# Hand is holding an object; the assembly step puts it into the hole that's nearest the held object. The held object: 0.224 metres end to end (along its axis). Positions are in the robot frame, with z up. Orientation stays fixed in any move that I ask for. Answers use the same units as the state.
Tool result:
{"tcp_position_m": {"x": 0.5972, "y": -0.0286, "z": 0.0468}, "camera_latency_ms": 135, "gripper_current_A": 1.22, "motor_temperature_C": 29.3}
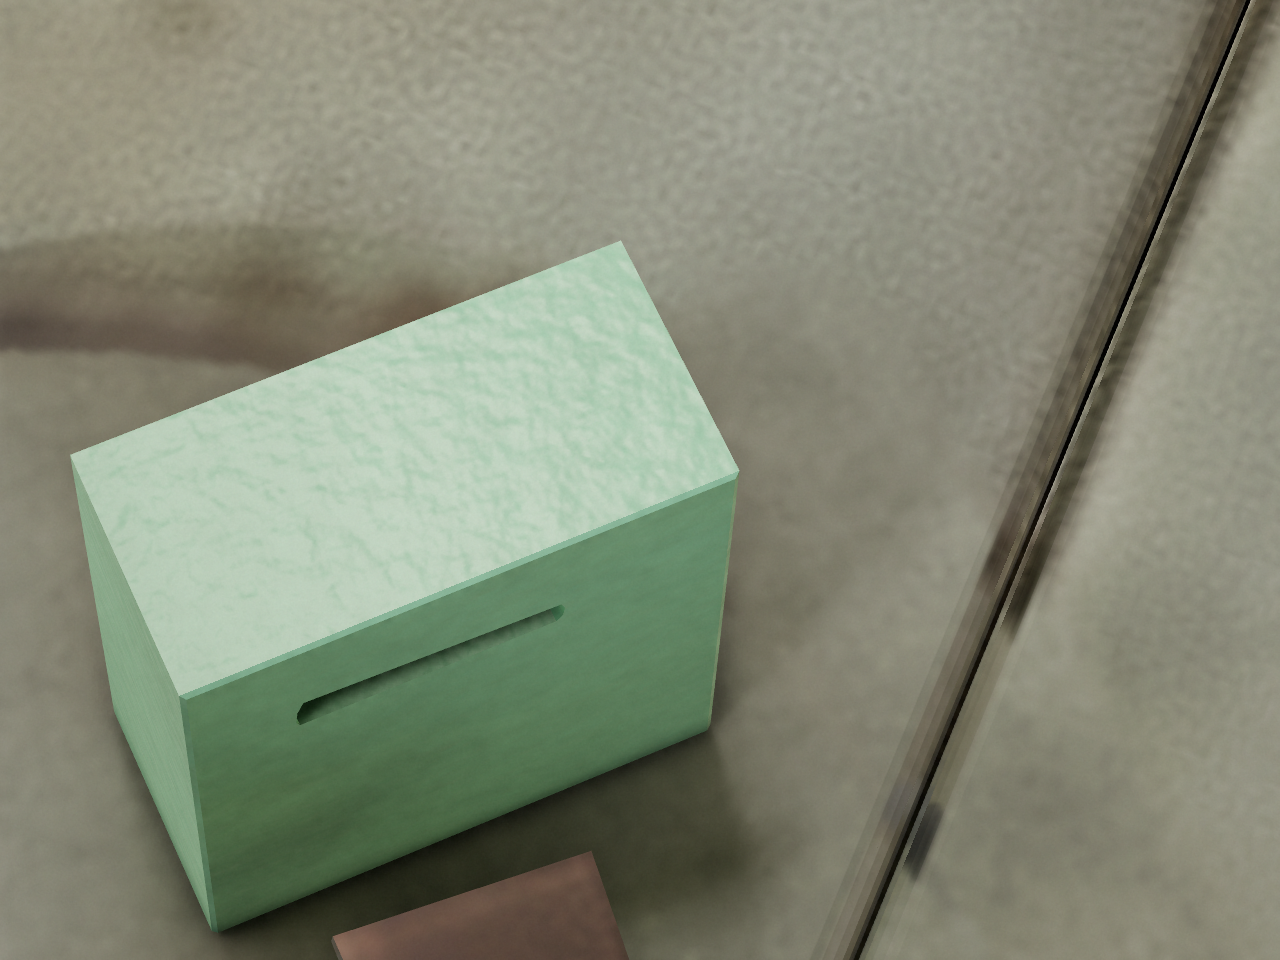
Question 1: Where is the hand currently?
{"x": 0.5972, "y": -0.0286, "z": 0.0468}
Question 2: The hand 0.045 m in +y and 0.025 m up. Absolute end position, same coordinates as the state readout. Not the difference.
{"x": 0.5972, "y": 0.0164, "z": 0.0718}
